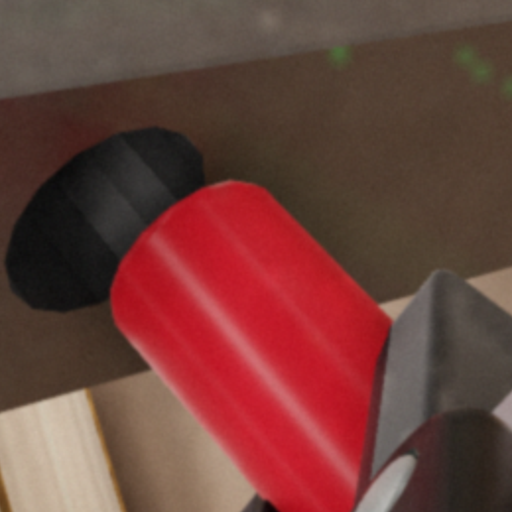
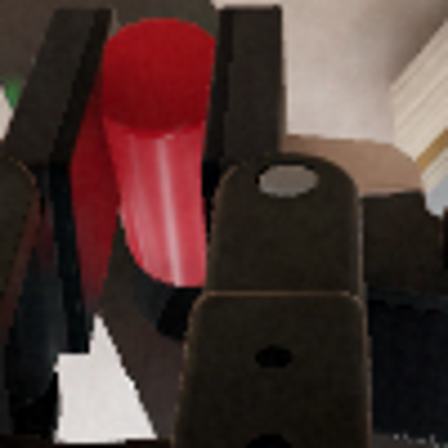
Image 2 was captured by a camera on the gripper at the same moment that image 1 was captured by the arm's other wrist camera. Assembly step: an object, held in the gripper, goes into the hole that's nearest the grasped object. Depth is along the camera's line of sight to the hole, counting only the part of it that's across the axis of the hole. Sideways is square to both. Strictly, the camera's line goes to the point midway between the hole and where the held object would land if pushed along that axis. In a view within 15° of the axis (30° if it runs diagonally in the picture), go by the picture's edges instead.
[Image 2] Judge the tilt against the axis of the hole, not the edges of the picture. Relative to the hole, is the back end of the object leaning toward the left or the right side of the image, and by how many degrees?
Toward the right side, 3 degrees
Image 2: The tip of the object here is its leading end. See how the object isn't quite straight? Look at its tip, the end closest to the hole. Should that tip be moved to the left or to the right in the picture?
Right
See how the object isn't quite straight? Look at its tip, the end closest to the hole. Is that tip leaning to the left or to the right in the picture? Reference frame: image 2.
Left
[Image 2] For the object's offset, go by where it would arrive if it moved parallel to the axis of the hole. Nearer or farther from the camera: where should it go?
nearer
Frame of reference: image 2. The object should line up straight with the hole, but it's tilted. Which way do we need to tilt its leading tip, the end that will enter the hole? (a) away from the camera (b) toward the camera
a
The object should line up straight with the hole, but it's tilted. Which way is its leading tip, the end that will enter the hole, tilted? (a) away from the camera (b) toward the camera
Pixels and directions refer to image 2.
b
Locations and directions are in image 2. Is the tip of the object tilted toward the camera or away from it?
toward
